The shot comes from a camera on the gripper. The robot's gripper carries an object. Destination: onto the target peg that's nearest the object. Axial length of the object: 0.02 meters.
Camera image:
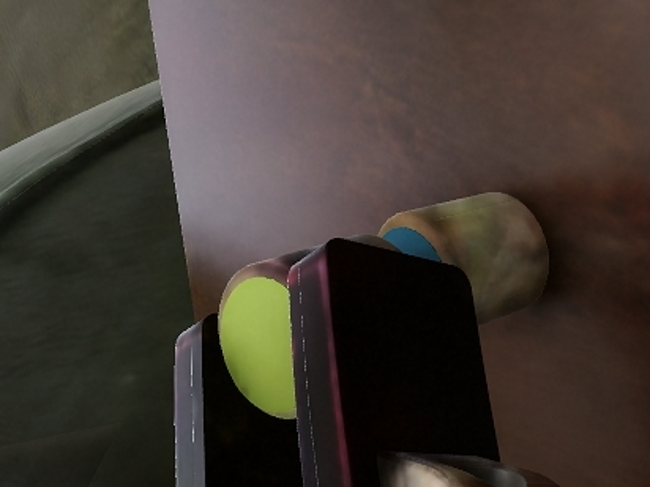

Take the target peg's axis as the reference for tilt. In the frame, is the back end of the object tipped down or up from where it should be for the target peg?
down

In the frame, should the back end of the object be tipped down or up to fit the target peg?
up

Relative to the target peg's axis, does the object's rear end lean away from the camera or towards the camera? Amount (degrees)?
10 deg towards

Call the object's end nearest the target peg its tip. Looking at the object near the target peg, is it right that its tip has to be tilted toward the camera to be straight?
Yes

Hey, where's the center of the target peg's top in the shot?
[410, 278]

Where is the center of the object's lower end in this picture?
[376, 302]

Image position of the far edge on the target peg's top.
[372, 290]

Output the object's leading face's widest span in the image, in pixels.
141

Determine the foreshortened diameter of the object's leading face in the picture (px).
101

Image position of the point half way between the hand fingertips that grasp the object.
[316, 303]

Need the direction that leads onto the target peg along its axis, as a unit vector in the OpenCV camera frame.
[0.74, -0.14, 0.66]

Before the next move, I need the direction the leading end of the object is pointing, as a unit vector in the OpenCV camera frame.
[0.62, -0.13, 0.77]

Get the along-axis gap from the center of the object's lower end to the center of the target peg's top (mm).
7

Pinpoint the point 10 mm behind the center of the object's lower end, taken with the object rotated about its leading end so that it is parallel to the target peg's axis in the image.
[314, 321]

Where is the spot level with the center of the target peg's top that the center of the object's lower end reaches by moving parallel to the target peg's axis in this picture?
[413, 290]
